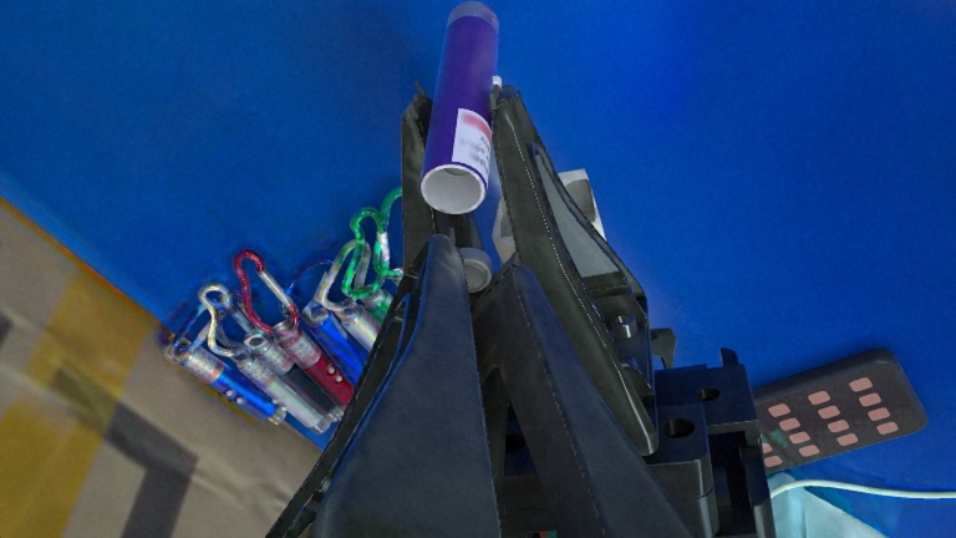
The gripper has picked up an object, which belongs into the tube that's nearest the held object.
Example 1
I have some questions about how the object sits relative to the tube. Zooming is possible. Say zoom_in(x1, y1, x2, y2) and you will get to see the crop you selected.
zoom_in(370, 130, 570, 330)
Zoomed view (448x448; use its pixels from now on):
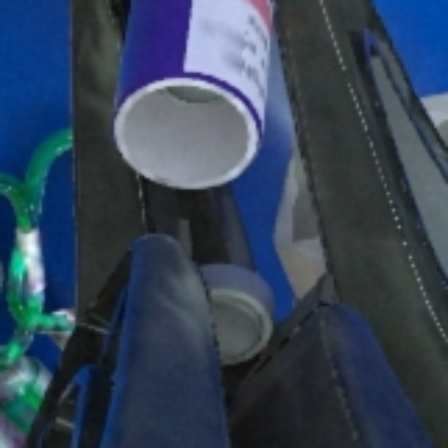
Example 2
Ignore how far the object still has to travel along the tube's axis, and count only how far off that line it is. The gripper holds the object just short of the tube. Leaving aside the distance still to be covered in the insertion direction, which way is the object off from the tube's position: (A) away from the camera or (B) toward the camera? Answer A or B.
A
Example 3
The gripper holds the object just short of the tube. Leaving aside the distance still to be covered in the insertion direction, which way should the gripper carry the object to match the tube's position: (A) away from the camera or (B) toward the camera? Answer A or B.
B
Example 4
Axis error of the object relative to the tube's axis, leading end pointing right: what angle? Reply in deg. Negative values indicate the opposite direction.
-3
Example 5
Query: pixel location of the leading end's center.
(219, 302)
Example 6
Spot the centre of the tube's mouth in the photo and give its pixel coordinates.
(186, 134)
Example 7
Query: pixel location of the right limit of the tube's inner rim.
(249, 140)
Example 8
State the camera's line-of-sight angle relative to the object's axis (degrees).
42
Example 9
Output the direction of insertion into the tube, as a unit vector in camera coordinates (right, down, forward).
[0.05, -0.71, 0.70]
